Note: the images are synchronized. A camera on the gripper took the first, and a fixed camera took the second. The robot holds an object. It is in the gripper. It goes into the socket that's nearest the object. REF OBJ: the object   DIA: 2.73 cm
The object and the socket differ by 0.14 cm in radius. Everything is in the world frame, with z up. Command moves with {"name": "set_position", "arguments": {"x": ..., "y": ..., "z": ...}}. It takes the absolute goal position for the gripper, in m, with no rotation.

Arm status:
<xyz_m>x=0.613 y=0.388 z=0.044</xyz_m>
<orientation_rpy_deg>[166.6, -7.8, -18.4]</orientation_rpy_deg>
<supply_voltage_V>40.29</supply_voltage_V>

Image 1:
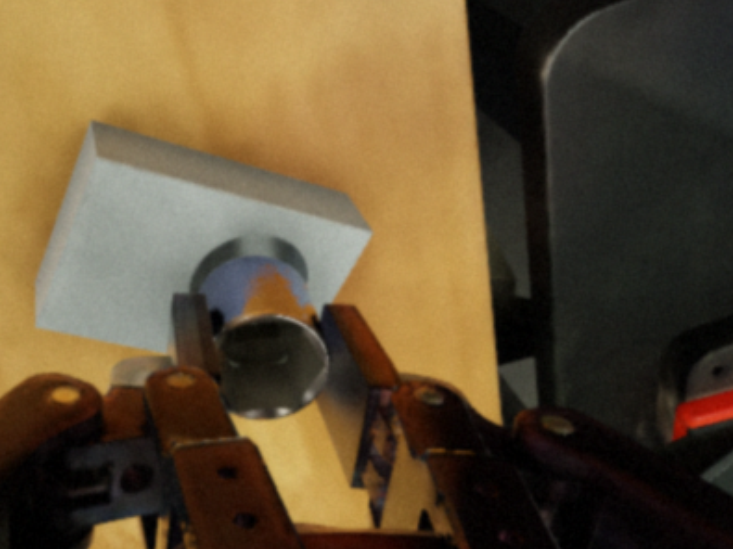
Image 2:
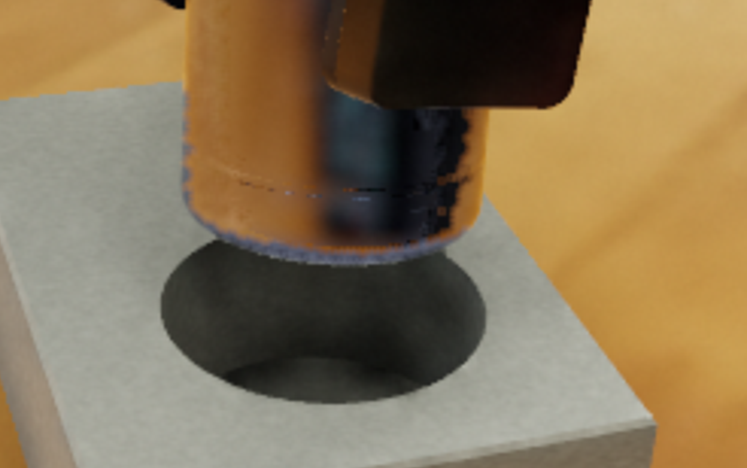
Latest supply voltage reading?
40.29 V
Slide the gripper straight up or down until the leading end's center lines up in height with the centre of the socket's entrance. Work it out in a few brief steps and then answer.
Now at x=0.613 y=0.388 z=0.044
Move by x=0.000 y=0.000 z=-0.008
x: 0.613 + 0.000 = 0.613
y: 0.388 + 0.000 = 0.388
z: 0.044 - 0.008 = 0.036
=> {"name": "set_position", "arguments": {"x": 0.613, "y": 0.388, "z": 0.036}}
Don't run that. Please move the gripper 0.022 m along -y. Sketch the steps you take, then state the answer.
Now at x=0.613 y=0.388 z=0.044
Move by x=0.000 y=-0.022 z=0.000
x: 0.613 + 0.000 = 0.613
y: 0.388 - 0.022 = 0.366
z: 0.044 + 0.000 = 0.044
=> {"name": "set_position", "arguments": {"x": 0.613, "y": 0.366, "z": 0.044}}
